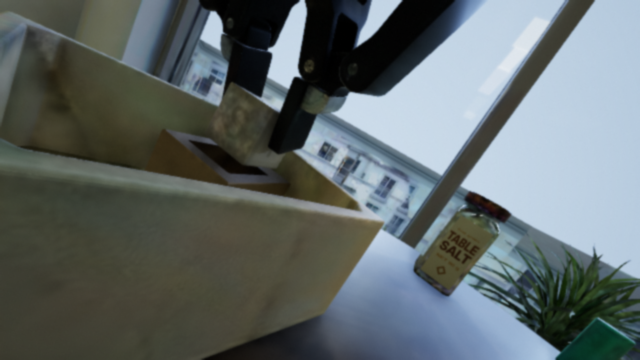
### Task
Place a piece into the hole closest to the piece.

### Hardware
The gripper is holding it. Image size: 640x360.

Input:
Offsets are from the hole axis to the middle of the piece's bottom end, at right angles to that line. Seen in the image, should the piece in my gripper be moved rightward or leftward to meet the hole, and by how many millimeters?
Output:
Leftward, 3.8 mm
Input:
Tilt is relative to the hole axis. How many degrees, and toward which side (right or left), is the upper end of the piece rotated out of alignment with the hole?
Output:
1.6° to the right
